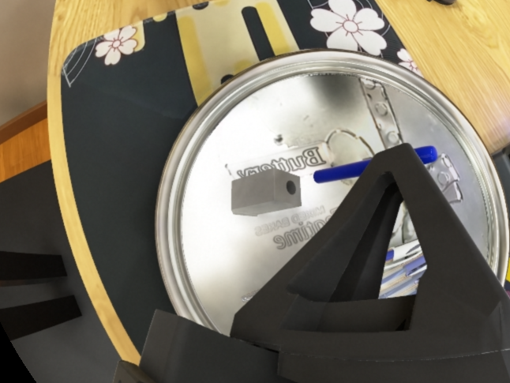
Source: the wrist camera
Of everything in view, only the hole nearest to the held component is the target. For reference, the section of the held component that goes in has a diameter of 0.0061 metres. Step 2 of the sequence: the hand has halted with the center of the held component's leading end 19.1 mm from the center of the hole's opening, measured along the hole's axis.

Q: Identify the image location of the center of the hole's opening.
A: (291, 187)

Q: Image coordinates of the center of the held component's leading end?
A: (317, 177)

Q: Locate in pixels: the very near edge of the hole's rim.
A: (286, 188)

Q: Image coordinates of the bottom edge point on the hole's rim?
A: (293, 194)

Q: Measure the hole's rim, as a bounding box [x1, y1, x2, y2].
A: [286, 180, 295, 194]

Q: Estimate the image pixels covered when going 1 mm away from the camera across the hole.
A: 1.3

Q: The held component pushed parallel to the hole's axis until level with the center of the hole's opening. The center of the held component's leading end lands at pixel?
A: (286, 185)

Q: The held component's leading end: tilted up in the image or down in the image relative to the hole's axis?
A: Up

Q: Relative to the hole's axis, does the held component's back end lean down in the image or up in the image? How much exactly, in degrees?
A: Down, 3 deg

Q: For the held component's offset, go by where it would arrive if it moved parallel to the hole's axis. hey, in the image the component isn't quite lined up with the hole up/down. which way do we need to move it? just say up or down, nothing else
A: down

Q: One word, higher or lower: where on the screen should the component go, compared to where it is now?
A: lower

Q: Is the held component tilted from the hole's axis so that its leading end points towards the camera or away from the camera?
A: Away

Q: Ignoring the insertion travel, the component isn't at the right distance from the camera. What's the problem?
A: It's too close to the camera.

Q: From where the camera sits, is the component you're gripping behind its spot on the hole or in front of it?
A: In front
